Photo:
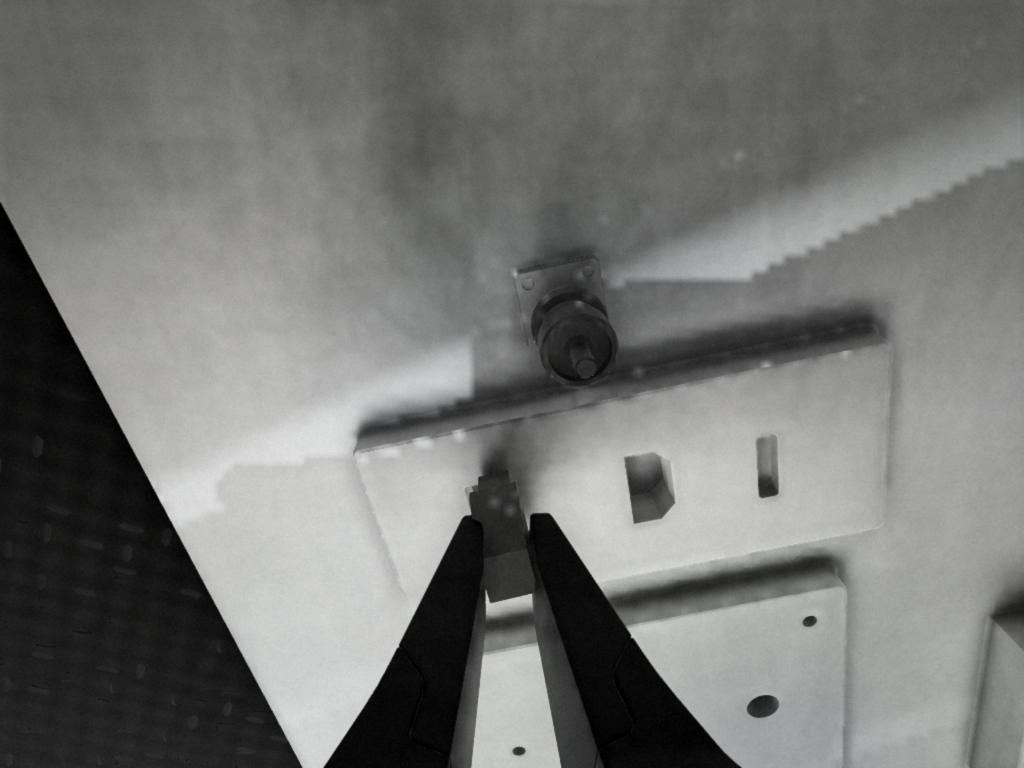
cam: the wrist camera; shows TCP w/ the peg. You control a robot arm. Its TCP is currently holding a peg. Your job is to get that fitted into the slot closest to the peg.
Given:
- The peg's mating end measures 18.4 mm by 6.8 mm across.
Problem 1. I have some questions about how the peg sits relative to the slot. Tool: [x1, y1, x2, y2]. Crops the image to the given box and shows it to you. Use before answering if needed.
[350, 410, 610, 670]
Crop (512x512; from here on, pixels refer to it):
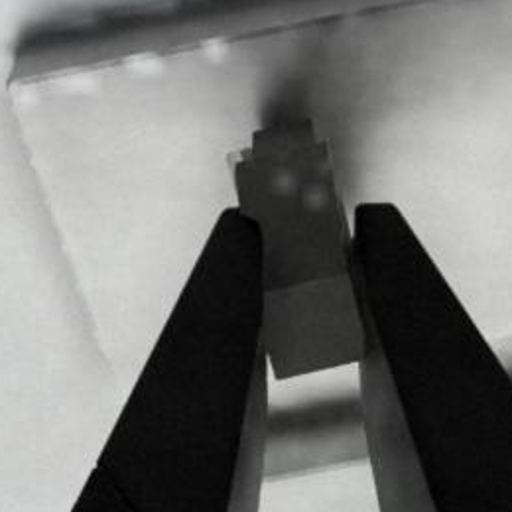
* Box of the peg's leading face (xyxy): [252, 117, 348, 272]
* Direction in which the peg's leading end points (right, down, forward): [-0.05, -0.30, 0.95]

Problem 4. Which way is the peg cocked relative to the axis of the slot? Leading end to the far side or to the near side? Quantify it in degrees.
8° to the far side

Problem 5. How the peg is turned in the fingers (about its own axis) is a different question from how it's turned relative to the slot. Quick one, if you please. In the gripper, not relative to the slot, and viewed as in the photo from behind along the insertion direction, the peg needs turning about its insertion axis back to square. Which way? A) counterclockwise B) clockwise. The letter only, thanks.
B

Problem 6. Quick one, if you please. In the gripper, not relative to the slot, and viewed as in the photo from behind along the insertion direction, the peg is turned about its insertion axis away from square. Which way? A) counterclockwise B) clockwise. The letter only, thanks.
A

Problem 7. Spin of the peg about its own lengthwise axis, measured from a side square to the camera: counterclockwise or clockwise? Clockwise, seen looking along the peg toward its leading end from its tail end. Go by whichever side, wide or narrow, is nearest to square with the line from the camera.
Counterclockwise
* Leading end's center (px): [301, 196]

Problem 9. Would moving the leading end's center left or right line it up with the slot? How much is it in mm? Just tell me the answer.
3.0 mm left
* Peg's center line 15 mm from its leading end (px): [306, 267]
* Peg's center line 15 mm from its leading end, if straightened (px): [306, 283]
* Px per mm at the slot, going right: 8.6

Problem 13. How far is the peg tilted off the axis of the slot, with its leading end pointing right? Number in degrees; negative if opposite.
0
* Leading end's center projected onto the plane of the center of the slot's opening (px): [300, 181]
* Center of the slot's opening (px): [276, 215]

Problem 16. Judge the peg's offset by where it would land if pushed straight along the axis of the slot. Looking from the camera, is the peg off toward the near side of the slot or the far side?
Near side

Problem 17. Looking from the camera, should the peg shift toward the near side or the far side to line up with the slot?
Far side
